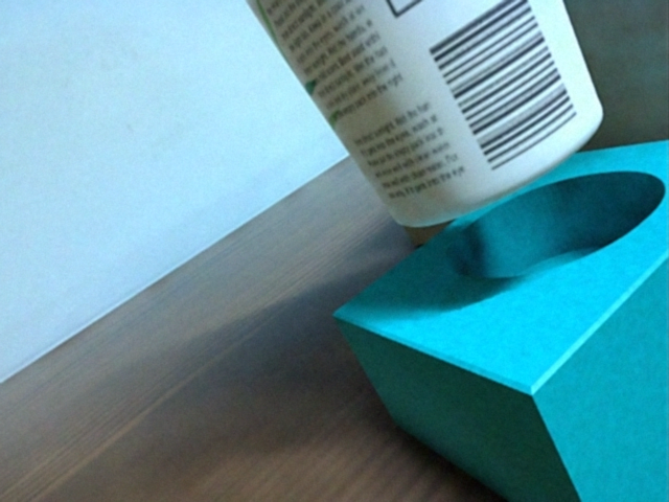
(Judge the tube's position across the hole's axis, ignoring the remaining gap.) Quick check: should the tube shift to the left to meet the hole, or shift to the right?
It should shift to the right.
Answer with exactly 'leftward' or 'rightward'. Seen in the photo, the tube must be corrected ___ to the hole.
rightward
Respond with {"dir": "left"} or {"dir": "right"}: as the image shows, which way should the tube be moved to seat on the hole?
{"dir": "right"}
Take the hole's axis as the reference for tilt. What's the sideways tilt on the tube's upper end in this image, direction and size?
Left, 4°
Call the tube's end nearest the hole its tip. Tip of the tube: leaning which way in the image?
Right
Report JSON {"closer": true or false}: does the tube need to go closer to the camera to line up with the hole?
{"closer": false}
